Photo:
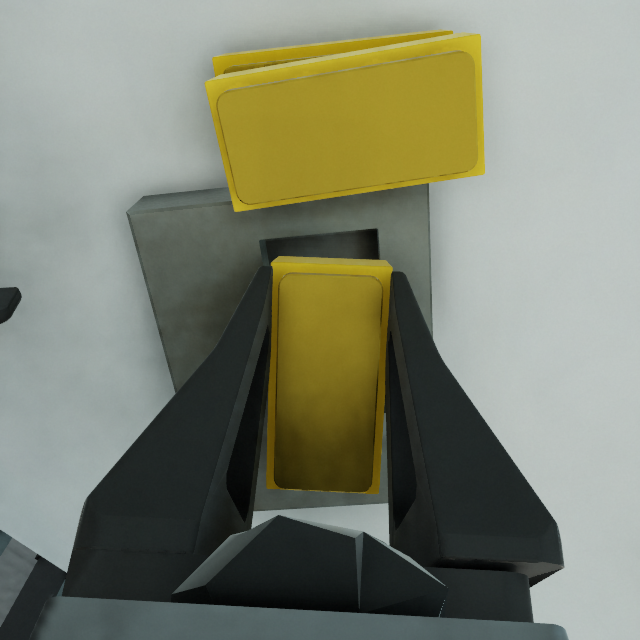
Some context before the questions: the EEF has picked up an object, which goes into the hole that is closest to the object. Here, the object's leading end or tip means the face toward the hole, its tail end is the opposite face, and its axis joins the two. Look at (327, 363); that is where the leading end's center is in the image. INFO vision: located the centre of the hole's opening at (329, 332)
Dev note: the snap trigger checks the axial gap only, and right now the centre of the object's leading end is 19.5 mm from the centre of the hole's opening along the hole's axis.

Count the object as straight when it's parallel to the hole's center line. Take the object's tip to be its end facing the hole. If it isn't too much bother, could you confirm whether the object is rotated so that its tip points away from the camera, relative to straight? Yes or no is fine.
Yes

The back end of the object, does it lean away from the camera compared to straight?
No

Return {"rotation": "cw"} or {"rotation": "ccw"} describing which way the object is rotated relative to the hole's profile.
{"rotation": "cw"}
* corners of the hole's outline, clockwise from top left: (258, 239), (378, 228), (390, 412), (289, 419)
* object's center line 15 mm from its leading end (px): (327, 378)
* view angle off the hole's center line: 29°
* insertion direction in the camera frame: [0.03, -0.46, 0.89]
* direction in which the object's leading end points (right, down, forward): [0.03, -0.19, 0.98]
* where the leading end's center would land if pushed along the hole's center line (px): (328, 332)
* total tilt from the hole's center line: 17°
